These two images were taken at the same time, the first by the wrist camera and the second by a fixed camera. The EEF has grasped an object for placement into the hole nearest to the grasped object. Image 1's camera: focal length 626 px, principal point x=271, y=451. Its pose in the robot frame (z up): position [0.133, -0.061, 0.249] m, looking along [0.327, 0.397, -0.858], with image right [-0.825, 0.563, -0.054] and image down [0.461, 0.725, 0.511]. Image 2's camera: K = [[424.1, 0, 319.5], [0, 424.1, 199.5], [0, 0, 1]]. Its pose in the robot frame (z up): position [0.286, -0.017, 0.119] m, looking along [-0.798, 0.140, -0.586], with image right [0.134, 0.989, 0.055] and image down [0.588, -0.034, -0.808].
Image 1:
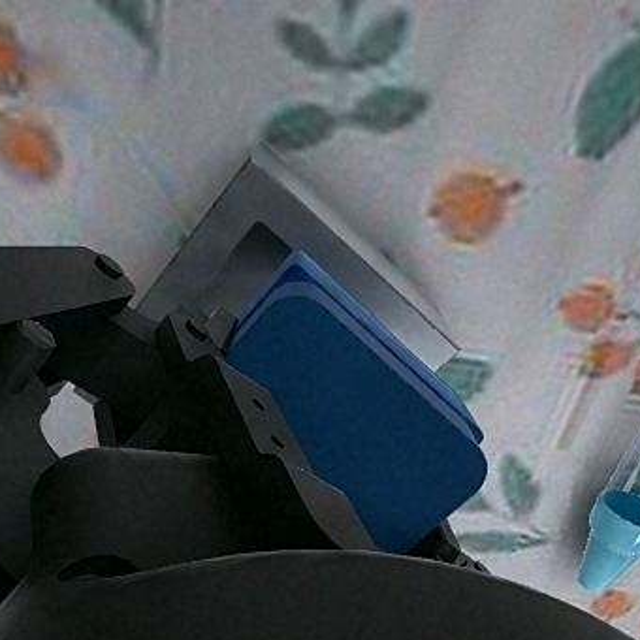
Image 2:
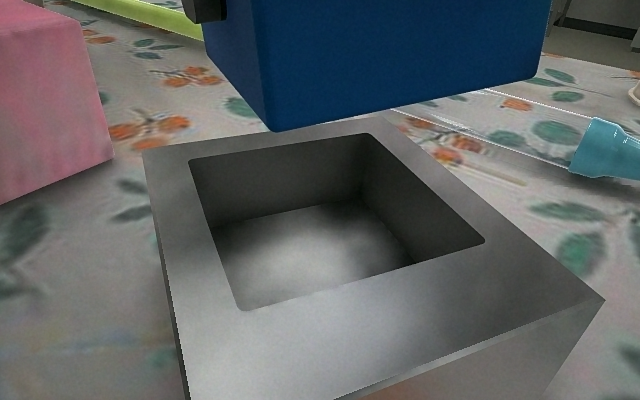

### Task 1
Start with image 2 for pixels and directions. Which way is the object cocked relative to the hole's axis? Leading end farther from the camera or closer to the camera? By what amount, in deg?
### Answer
Closer, 2°

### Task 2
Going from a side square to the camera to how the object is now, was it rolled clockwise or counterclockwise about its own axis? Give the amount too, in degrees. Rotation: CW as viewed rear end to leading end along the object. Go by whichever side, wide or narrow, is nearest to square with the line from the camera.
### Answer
Counterclockwise, 26°

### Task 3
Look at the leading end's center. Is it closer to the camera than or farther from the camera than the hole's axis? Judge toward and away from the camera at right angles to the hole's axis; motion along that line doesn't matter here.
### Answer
Farther

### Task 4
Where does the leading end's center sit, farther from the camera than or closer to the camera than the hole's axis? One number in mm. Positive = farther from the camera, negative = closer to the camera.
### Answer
12

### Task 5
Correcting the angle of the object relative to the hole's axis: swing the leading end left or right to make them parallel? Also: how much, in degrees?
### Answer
Left, 6°

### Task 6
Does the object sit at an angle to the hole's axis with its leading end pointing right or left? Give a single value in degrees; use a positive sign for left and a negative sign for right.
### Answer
-6

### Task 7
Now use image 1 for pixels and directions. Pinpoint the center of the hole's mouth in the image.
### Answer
x=271, y=359

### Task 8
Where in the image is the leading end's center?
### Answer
x=307, y=404

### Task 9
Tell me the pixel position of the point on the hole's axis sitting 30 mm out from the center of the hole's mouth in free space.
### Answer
x=265, y=397

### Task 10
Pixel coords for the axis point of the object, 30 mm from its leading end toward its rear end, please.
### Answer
x=306, y=444

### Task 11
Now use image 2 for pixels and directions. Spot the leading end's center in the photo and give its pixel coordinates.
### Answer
x=350, y=67

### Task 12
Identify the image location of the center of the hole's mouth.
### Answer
x=322, y=197

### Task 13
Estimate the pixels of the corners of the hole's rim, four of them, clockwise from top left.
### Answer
x=186, y=159, x=369, y=131, x=489, y=242, x=237, y=315

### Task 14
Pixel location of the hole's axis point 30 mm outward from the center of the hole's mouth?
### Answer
x=329, y=98

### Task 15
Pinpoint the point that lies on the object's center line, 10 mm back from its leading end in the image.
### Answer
x=350, y=27

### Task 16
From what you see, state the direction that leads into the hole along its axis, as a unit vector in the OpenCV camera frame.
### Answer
[-0.06, 0.81, 0.59]

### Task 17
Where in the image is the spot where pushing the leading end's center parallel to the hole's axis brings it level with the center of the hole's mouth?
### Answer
x=339, y=176

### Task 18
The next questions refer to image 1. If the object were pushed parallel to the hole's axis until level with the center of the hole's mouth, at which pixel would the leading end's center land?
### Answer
x=307, y=359
